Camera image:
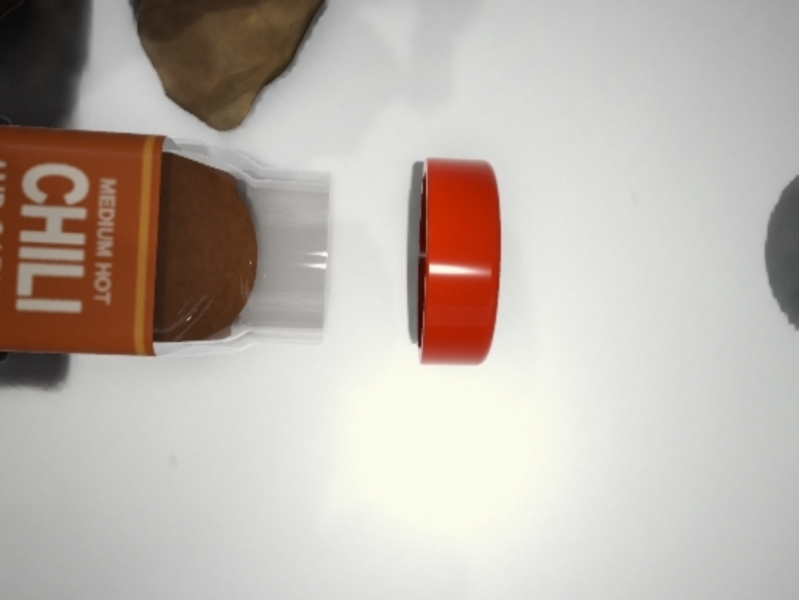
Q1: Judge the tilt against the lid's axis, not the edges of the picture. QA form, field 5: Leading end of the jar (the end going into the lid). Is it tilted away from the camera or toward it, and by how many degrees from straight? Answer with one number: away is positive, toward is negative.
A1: 5.9°
